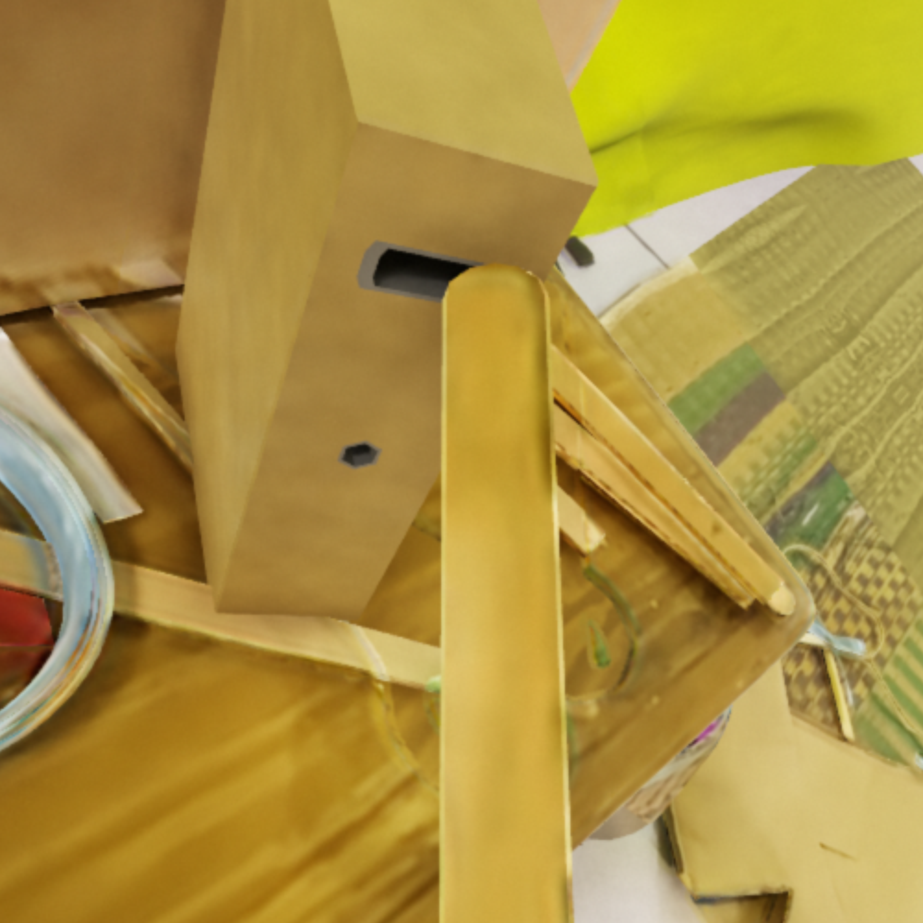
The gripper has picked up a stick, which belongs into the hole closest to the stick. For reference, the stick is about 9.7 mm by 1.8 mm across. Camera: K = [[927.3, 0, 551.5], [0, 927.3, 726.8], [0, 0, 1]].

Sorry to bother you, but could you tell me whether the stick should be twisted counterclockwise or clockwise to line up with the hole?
Clockwise
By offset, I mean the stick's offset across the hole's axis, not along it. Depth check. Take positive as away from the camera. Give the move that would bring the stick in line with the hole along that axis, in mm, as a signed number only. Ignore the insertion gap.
+8
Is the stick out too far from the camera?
No
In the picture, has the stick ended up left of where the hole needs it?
No
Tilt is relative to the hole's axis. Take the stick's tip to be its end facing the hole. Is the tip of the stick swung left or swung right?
It's swung right.
